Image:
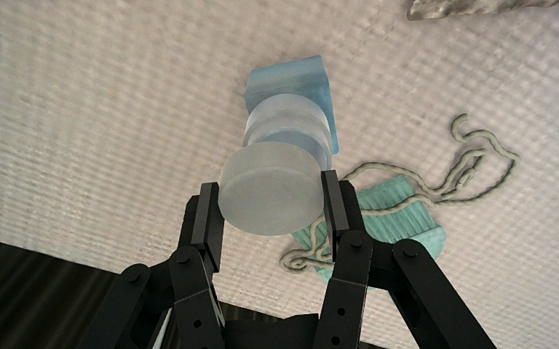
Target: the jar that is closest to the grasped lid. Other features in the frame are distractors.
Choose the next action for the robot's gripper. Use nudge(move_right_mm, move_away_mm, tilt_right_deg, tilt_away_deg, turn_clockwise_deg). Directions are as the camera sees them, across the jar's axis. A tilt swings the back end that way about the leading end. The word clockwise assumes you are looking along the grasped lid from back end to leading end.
nudge(8.7, -2.7, -2, -13, 0)
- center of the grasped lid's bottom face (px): (270, 178)
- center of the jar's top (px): (288, 166)
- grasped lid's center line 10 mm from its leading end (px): (271, 193)
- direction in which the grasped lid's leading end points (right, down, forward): [-0.03, -0.72, 0.70]
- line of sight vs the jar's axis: 32°
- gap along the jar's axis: 6.9 mm
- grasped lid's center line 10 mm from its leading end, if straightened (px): (270, 189)
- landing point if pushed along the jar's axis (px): (271, 171)
